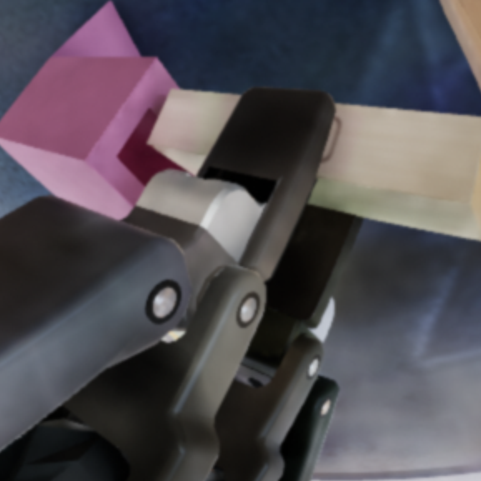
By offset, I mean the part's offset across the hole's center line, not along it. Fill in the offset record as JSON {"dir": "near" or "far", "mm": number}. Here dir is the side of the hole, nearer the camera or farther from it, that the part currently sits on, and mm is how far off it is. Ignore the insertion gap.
{"dir": "far", "mm": 2.7}
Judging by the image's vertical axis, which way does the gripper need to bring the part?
Down
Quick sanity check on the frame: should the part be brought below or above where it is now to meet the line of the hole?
Below
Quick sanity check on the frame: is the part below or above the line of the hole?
Above
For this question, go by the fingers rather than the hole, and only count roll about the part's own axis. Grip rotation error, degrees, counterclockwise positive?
+12°
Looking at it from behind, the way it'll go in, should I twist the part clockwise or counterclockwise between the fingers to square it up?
clockwise
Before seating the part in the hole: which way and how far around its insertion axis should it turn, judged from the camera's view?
clockwise 12°
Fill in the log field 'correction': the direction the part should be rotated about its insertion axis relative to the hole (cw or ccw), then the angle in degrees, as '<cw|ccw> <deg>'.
cw 12
